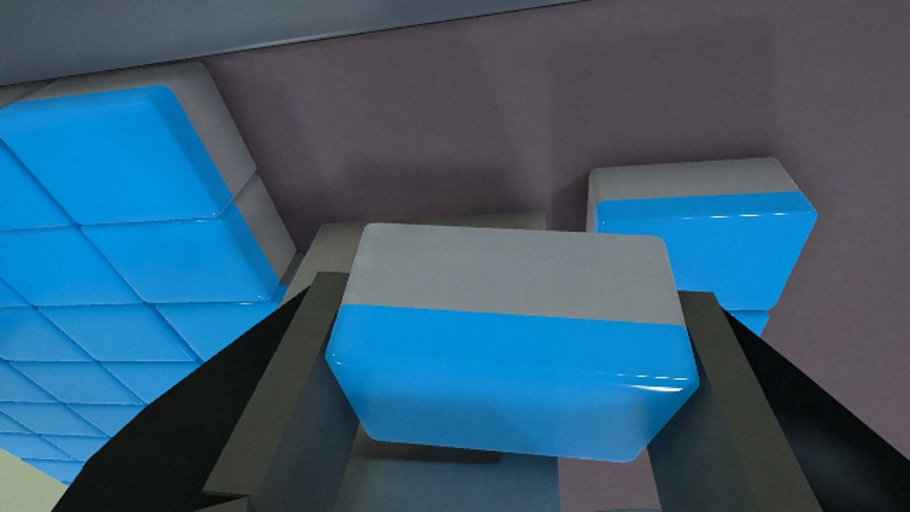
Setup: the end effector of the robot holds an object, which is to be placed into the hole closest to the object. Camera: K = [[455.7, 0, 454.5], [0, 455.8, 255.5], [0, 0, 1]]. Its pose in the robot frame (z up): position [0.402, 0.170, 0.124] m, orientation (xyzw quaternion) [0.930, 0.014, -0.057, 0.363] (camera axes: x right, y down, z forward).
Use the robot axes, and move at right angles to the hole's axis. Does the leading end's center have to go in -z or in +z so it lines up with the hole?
-z

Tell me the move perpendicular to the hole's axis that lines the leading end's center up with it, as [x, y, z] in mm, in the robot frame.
[-26.0, -3.6, -1.1]

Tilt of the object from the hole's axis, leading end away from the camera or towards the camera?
Away

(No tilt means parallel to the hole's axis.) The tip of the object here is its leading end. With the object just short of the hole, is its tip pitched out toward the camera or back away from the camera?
Back away from the camera

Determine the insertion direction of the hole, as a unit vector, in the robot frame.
[0.14, -0.99, 0.00]

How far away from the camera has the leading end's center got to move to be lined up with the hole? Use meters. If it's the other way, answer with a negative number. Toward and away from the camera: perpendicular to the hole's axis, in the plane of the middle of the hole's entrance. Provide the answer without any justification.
0.0115

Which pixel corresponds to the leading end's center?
[499, 388]

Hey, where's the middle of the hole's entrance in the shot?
[390, 398]

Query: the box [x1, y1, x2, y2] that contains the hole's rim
[263, 348, 506, 465]

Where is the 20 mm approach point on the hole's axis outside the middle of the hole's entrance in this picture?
[367, 346]

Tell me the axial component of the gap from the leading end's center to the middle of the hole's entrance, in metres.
0.0071

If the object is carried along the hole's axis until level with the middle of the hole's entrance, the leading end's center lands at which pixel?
[502, 405]

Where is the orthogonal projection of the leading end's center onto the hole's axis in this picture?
[383, 381]
